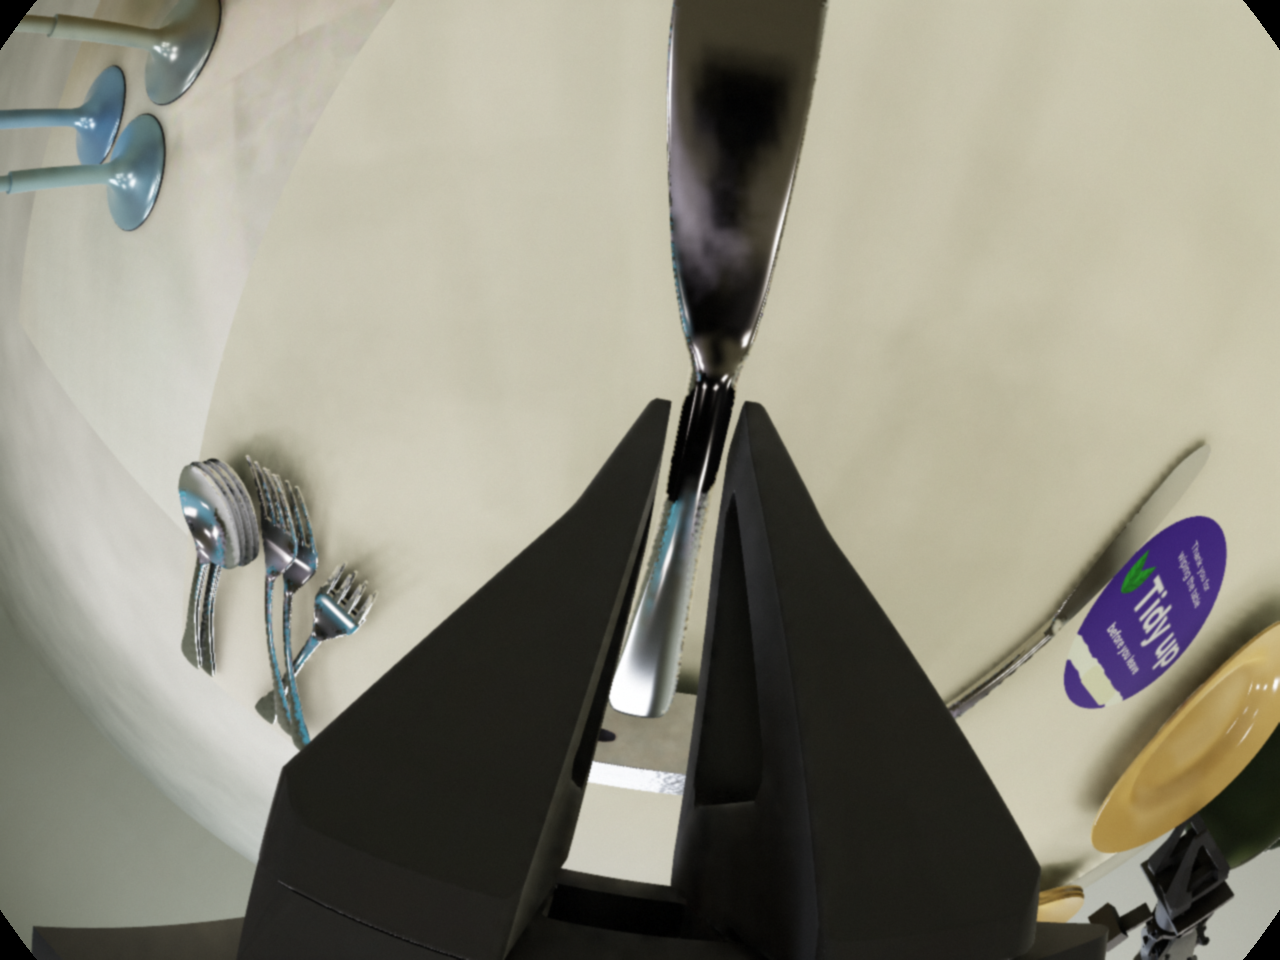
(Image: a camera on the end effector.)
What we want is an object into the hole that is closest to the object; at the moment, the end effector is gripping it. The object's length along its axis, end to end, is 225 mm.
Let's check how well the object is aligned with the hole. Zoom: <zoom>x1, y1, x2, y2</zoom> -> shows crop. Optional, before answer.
<zoom>530, 570, 800, 840</zoom>
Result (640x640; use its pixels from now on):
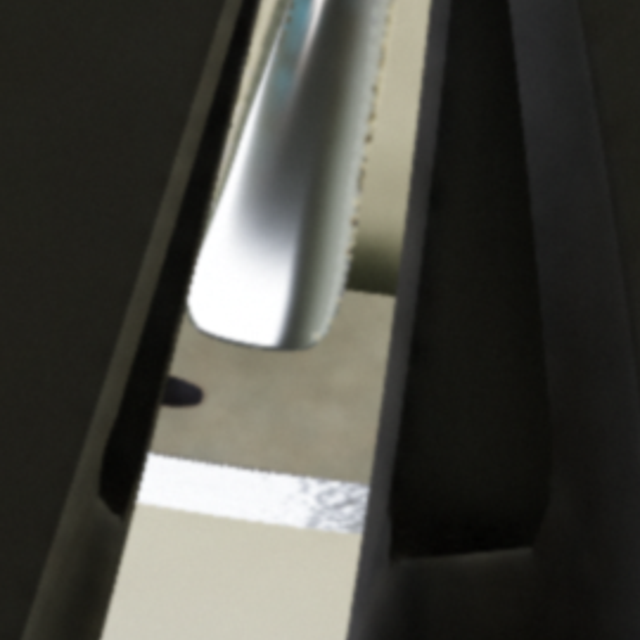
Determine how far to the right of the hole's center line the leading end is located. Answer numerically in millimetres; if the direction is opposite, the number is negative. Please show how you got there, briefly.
Leading end at [251, 342], hole at [139, 385]
Gap along the axis ≈ 32.1 mm
Pushed straight in, it lands at [228, 430]
Its miss has a component of 95.7 px right
Scale that way ≈ 6.67 px/mm
Offset = 95.7 / 6.67 = 14.3 mm
So: 14.3
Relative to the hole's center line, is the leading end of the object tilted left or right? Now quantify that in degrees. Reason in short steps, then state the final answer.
Leading end at [251, 342]
50 mm back along its center line: [305, 120]
If it were straight, that would be at [304, 124]
The difference has a component of 0.1 px right
At about 10.28 px/mm, that's 0.1 / 10.28 = 0.0 mm
Its rear end leans asin(0.0 / 50) = 0° that way
So: 0 degrees
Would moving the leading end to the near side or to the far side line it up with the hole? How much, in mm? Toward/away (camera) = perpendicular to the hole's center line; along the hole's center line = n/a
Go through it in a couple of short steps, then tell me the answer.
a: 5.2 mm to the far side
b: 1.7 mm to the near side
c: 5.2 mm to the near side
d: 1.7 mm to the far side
Leading end at [251, 342], hole at [139, 385]
Gap along the axis ≈ 32.1 mm
Pushed straight in, it lands at [228, 430]
Its miss has a component of 30.6 px to the near side
Scale that way ≈ 5.92 px/mm
Offset = 30.6 / 5.92 = 5.2 mm
So: a
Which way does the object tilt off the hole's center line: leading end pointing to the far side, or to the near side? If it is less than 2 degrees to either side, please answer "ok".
ok
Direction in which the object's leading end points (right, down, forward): [-0.11, 0.78, 0.62]
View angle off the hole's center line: 23 degrees
